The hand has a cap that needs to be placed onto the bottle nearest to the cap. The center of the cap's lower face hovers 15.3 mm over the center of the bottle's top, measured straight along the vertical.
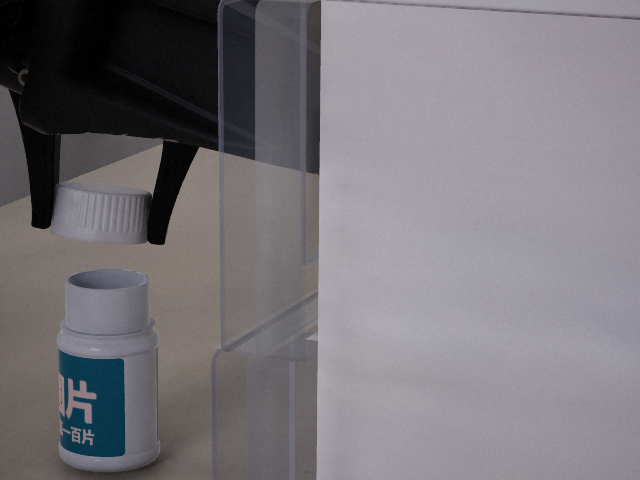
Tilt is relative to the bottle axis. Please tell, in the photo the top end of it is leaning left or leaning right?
right
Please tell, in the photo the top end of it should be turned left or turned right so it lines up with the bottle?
left
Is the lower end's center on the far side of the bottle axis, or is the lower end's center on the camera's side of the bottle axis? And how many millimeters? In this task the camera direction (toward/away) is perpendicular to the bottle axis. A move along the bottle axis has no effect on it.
far side, 2.8 mm
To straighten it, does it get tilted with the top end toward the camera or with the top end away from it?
Top toward
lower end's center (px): (99, 236)
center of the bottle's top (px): (107, 279)
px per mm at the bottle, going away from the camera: 0.7
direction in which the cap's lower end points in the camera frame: [-0.11, 0.99, 0.11]
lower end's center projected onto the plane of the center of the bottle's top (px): (99, 277)
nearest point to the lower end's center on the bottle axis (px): (106, 238)
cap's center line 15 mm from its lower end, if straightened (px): (98, 196)
